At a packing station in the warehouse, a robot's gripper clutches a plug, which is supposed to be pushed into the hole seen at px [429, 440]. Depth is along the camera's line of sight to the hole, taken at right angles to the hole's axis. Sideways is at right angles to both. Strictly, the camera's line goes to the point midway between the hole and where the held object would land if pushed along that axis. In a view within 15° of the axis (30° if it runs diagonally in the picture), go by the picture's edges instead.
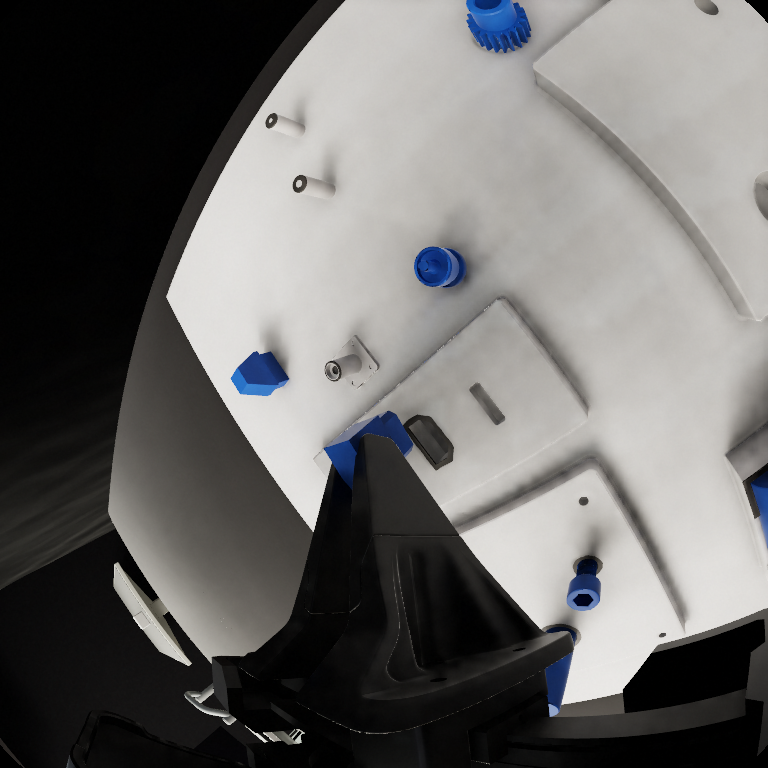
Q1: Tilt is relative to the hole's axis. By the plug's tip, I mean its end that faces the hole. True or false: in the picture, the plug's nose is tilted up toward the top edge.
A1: True
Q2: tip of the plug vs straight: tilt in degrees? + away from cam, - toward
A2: -7.8°
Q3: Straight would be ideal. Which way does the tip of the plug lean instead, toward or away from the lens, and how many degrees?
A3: Toward the lens, 7.8°
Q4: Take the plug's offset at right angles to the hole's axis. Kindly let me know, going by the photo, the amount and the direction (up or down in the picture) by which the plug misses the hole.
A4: Up, 10.4 mm
